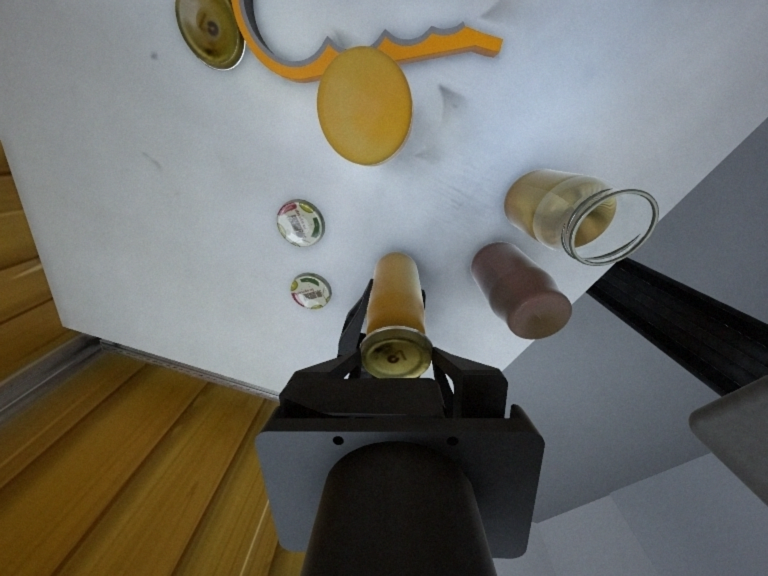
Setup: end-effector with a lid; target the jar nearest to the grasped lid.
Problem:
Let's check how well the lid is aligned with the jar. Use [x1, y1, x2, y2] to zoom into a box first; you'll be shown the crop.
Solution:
[330, 300, 440, 410]
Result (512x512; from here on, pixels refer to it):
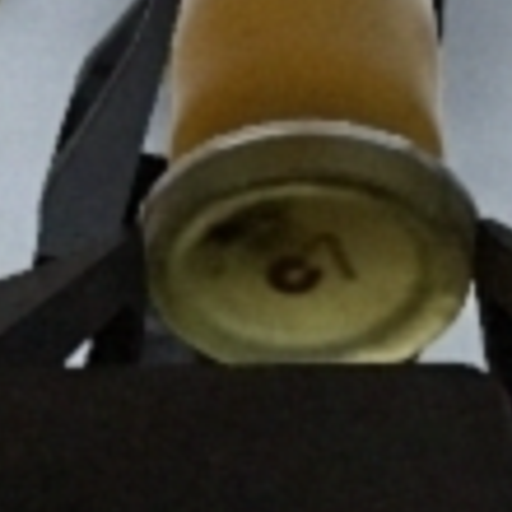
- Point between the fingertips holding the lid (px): (308, 256)
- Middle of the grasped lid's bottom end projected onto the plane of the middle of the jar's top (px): (308, 177)
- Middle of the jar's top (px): (305, 187)
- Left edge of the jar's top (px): (175, 185)
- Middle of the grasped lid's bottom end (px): (308, 238)
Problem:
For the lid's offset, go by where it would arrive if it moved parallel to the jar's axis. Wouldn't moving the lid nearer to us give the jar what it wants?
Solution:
No
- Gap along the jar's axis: 15.3 mm
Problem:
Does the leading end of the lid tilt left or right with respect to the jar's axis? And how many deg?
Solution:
Left, 1.2°
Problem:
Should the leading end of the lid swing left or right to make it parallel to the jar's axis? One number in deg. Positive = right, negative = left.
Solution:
1.2
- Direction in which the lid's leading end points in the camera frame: [0.03, -0.57, 0.82]
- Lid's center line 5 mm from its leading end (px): (308, 262)
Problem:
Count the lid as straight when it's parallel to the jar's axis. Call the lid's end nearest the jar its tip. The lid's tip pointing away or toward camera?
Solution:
toward
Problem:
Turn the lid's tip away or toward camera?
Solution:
away
